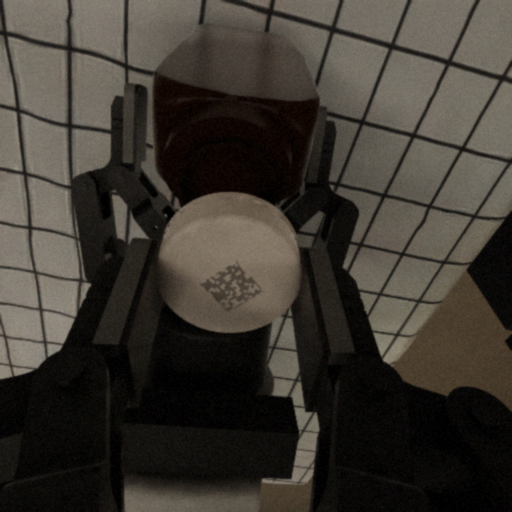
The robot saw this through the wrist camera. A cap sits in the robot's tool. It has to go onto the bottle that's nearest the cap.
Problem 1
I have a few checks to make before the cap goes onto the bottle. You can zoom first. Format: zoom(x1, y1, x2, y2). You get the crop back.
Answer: zoom(80, 110, 380, 410)
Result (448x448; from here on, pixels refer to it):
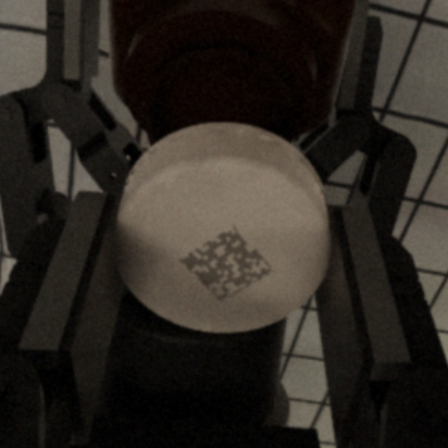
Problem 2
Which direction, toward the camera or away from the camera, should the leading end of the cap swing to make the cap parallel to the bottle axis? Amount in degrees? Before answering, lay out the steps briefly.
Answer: Leading end at (224, 215)
10 mm back along its center line: (223, 246)
If it were straight, that would be at (222, 249)
The difference has a component of 2.8 px toward the camera
At about 4.32 px/mm, that's 2.8 / 4.32 = 0.6 mm
Its rear end leans asin(0.6 / 10) = 3° that way, so its leading end points away from the camera
Answer: Toward, 3°
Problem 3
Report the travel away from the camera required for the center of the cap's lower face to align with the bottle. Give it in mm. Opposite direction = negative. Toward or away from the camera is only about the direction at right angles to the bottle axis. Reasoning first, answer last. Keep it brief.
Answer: Leading end at (224, 215), bottle at (220, 122)
Gap along the axis ≈ 23.3 mm
Pushed straight on, it lands at (229, 151)
Its miss has a component of 28.0 px away from the camera
Scale that way ≈ 4.02 px/mm
Offset = 28.0 / 4.02 = 7.0 mm
Answer: -7.0
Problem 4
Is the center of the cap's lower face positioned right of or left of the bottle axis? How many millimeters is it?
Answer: Right, 2.6 mm
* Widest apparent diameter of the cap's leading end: 204 px
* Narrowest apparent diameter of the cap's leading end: 170 px
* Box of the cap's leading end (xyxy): [121, 121, 325, 292]
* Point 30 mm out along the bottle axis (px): (211, 205)
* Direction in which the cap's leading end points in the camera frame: [-0.02, -0.55, 0.83]
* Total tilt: 4°
